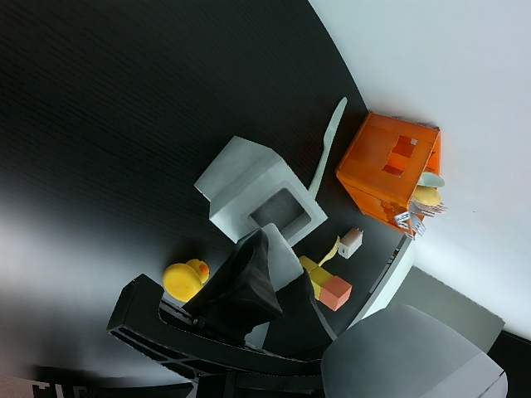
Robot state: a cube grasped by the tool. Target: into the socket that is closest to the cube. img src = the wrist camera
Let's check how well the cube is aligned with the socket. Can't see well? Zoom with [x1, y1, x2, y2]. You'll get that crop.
[150, 130, 340, 320]
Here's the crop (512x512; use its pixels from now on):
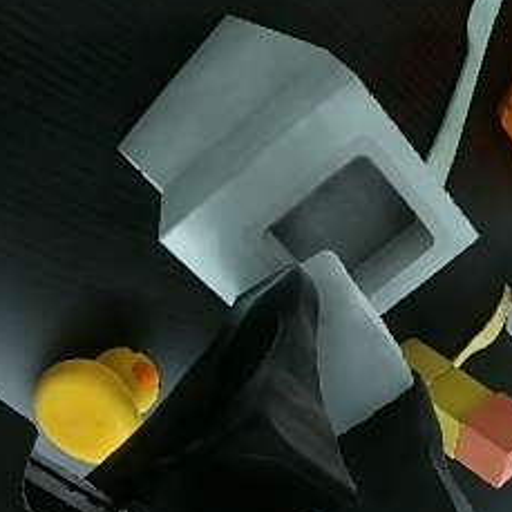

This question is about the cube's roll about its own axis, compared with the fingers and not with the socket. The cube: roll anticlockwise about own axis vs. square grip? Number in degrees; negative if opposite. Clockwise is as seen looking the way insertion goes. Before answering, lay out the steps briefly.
Across its leading end, its midline runs from x=257, y=353 to x=359, y=286
Square in the fingers, that would run from x=263, y=359 to x=353, y=280
So it's rolled about 9° clockwise
Final answer: -9

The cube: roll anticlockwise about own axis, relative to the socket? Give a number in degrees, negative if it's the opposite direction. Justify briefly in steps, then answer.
Across its leading end, its midline runs from x=257, y=353 to x=359, y=286
Matched to the socket, that would run from x=262, y=358 to x=354, y=281
So it's rolled about 7° clockwise
Final answer: -7

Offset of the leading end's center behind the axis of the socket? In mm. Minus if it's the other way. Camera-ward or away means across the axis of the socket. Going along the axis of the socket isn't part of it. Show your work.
Leading end at x=308, y=320, socket at x=350, y=240
Gap along the axis ≈ 8.2 mm
Pushed straight in, it lands at x=303, y=304
Its miss has a component of 41.9 px away from the viewer
Scale that way ≈ 3.1 px/mm
Offset = 41.9 / 3.1 = 13.5 mm
Final answer: 13.5

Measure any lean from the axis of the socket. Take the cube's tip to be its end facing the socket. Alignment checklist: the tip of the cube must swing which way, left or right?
right

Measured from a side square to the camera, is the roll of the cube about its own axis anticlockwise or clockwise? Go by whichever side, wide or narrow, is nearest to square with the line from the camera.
anticlockwise
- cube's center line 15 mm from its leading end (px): x=321, y=351
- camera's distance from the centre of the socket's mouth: 17.3 cm
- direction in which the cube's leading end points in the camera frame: [-0.23, -0.32, 0.92]
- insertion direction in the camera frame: [-0.18, -0.37, 0.91]
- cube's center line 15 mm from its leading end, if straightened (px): x=318, y=353
